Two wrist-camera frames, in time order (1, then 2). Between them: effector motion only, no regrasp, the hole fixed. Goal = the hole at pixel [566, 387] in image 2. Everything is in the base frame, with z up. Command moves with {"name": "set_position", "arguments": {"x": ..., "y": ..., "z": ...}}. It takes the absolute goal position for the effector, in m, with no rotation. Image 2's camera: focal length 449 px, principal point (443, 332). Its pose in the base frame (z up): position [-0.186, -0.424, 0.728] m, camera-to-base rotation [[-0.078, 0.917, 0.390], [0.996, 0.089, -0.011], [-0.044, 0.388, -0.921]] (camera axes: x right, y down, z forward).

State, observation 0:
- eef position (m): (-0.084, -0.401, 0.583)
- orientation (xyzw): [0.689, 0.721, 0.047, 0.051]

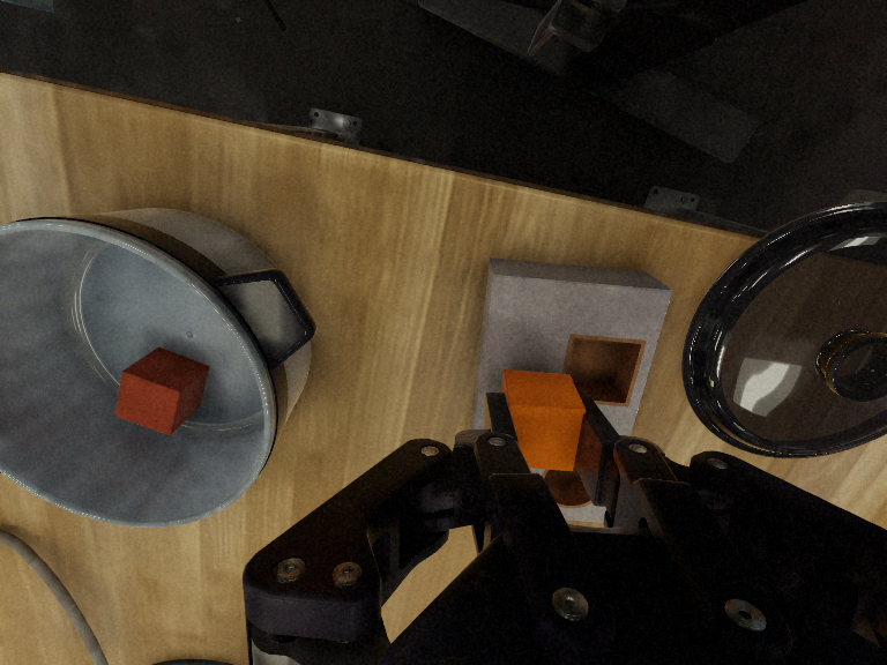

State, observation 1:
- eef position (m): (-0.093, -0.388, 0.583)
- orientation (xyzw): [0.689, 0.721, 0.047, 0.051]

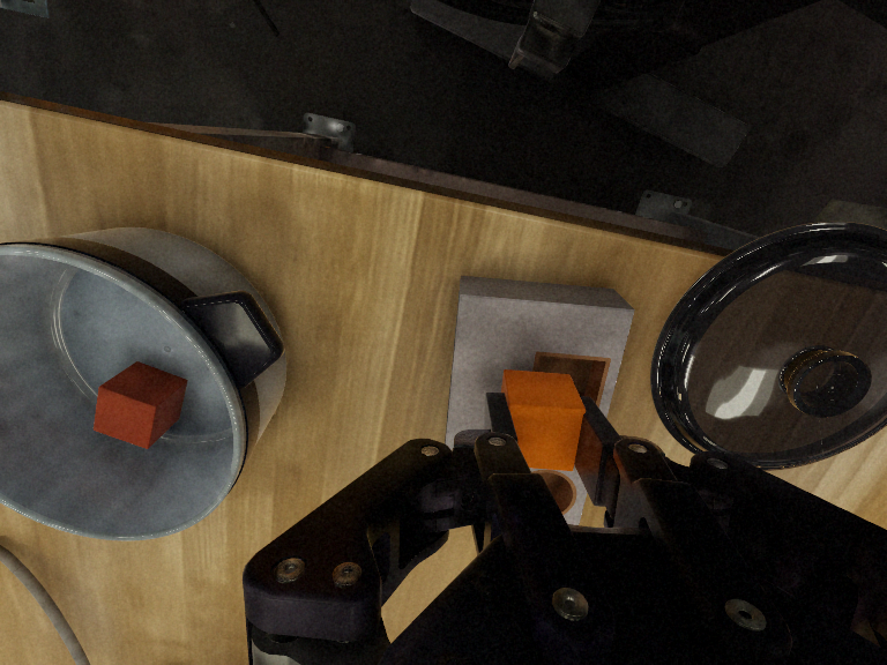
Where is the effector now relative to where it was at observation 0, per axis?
(-0.009, 0.013, 0.000)

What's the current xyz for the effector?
(-0.093, -0.388, 0.583)
